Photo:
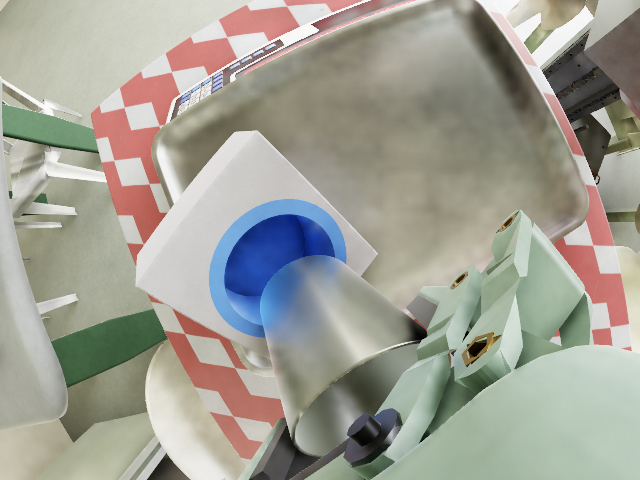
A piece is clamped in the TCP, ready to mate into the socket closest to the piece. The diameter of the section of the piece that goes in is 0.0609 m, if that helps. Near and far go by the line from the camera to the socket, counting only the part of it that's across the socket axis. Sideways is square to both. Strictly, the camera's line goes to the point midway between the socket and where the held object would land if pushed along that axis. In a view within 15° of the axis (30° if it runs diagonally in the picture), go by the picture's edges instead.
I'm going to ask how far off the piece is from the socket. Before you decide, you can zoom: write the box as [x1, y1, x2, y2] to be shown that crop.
[170, 80, 520, 430]
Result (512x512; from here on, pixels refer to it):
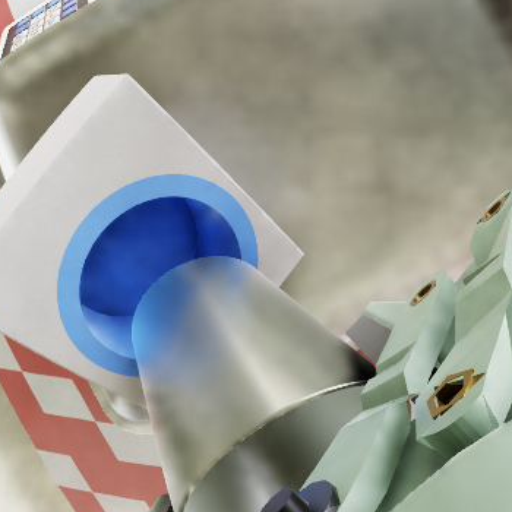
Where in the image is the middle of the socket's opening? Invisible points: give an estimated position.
(166, 283)
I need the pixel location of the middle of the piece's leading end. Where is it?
(203, 321)
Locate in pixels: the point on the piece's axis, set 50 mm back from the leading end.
(263, 417)
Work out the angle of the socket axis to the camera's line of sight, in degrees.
33 degrees
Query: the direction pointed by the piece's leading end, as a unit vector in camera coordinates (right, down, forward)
[-0.37, -0.41, 0.83]
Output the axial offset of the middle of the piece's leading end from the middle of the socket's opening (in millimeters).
6.4 mm
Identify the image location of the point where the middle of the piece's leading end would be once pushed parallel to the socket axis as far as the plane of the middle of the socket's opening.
(195, 313)
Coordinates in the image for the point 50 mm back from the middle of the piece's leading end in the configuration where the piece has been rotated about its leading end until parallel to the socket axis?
(285, 396)
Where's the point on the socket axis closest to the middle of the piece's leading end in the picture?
(173, 290)
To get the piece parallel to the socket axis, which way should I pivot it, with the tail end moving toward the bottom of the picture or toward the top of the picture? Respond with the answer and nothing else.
up
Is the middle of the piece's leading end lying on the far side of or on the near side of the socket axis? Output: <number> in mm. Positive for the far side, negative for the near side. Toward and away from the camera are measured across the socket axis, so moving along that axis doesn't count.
19.2
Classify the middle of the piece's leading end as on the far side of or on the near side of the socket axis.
far side
